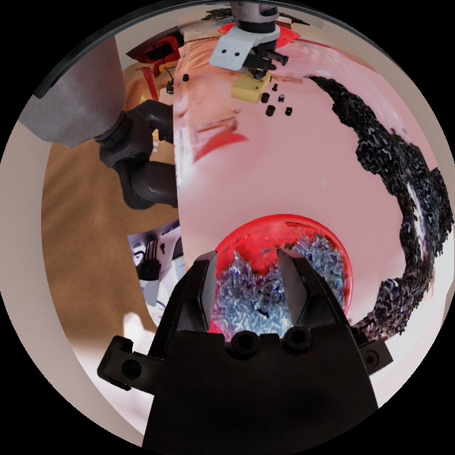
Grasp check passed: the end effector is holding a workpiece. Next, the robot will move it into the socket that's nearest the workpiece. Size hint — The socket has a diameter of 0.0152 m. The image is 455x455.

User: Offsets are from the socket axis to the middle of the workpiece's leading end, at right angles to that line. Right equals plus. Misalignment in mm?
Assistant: -5.3 mm

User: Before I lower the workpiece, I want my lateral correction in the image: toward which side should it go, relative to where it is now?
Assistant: The right.
